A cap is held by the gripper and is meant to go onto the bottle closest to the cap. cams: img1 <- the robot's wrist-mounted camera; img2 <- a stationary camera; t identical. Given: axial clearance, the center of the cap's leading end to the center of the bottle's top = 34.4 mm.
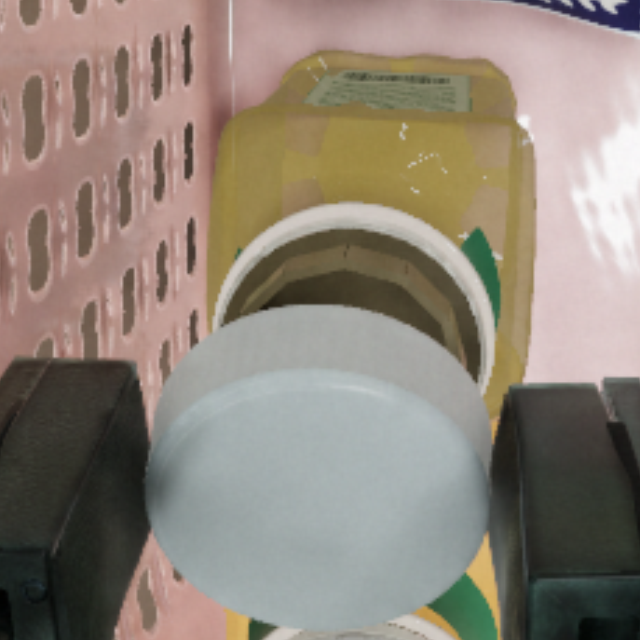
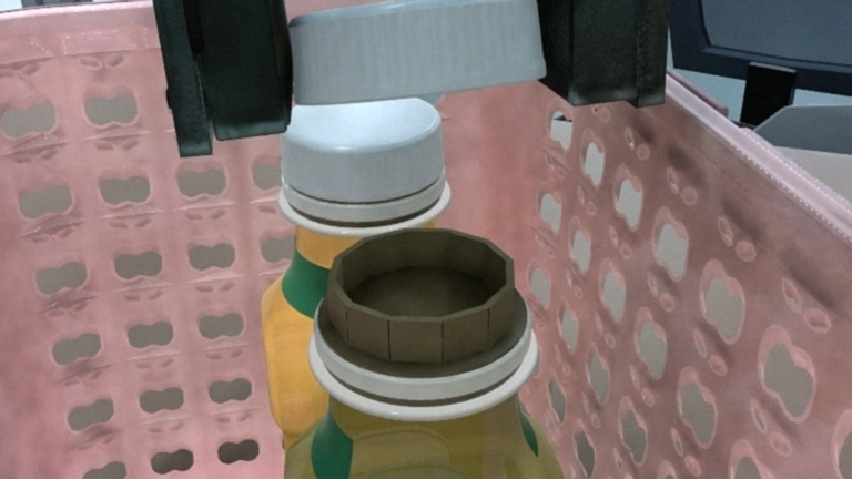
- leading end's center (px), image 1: [322, 442]
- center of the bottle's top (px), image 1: [343, 376]
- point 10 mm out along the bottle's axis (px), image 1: [337, 400]
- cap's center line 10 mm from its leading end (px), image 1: [317, 499]
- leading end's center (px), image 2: [420, 90]
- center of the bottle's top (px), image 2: [421, 269]
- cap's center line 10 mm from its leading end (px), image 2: [413, 24]
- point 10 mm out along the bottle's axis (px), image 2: [421, 219]
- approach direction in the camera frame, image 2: [0.01, 0.88, 0.48]
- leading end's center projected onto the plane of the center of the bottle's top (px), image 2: [423, 279]
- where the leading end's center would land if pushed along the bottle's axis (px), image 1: [346, 353]

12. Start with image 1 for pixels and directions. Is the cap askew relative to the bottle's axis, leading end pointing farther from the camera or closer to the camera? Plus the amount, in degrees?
17° closer

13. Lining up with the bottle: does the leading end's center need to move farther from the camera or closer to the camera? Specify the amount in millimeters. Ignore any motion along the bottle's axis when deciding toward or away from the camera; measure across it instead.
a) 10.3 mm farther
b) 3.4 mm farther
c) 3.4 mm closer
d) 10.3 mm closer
b

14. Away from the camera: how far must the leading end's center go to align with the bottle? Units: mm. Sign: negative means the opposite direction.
+3.4

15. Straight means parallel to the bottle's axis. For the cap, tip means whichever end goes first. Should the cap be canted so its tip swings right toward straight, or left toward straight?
Right

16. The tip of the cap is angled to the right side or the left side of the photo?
It is angled to the left side.
